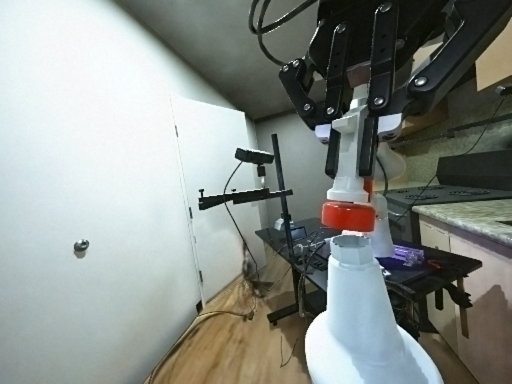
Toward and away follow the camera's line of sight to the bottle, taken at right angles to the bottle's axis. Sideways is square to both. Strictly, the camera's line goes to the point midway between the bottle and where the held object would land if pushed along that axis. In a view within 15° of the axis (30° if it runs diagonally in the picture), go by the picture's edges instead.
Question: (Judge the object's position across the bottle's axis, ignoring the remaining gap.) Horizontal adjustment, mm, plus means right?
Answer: 1.3 mm
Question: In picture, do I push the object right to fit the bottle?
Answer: Yes
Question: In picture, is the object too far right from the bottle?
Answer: No
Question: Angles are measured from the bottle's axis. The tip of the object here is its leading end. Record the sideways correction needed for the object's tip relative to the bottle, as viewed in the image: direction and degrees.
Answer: Right, 10°
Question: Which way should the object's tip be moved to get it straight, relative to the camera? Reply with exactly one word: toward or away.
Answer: away
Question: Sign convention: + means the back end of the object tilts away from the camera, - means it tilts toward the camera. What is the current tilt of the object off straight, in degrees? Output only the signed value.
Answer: +6
